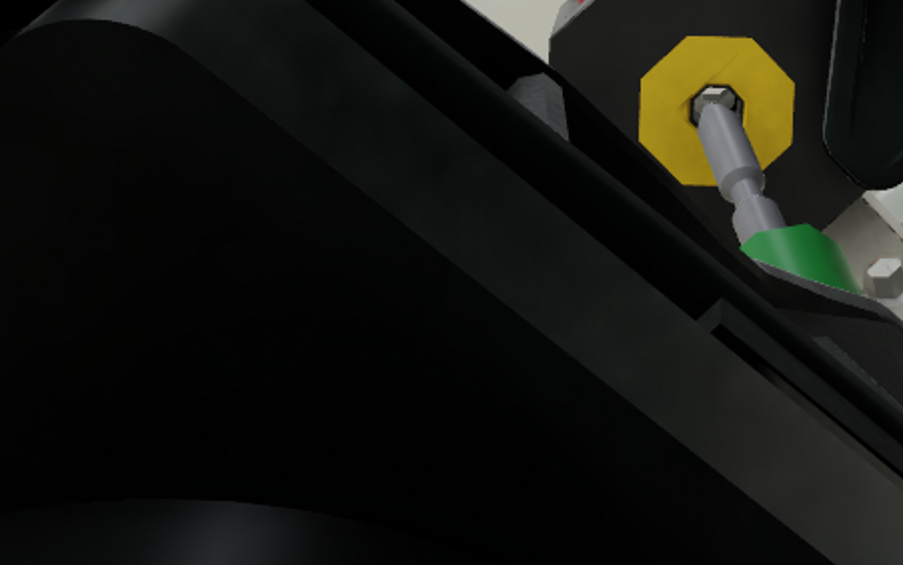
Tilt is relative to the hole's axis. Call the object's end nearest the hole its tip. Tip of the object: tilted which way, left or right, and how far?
12° to the left

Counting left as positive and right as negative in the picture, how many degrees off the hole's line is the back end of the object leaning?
-12°

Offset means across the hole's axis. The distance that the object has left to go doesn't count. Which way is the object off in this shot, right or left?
It's off to the left.

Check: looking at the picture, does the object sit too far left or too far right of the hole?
Too far left

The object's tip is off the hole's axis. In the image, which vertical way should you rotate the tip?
Down

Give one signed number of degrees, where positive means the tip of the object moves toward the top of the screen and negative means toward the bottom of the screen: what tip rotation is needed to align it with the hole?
-24

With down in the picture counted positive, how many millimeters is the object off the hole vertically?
-4.0 mm

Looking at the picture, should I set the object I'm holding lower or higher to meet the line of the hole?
lower
